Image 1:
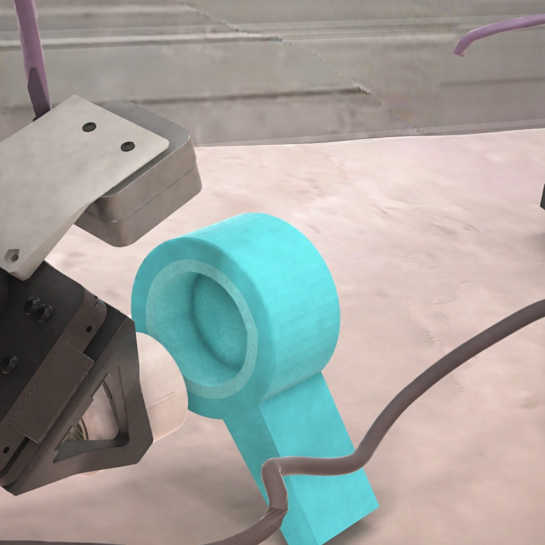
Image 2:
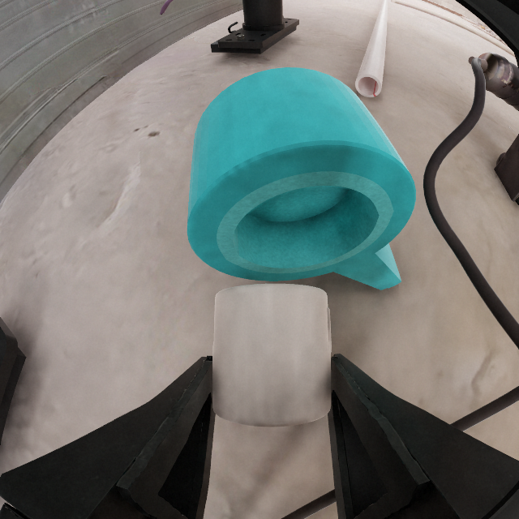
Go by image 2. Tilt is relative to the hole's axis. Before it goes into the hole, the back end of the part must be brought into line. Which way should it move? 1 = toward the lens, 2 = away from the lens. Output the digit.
1
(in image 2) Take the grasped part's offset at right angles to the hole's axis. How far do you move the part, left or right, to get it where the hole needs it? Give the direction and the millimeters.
15.5 mm right
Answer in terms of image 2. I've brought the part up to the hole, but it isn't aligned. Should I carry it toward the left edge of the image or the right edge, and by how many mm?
The right edge, 15.5 mm
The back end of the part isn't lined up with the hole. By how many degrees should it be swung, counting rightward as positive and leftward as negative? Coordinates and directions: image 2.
+7°
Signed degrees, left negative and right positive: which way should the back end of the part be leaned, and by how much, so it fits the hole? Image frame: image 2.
+7°
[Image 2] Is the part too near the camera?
No
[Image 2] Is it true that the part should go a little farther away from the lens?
No
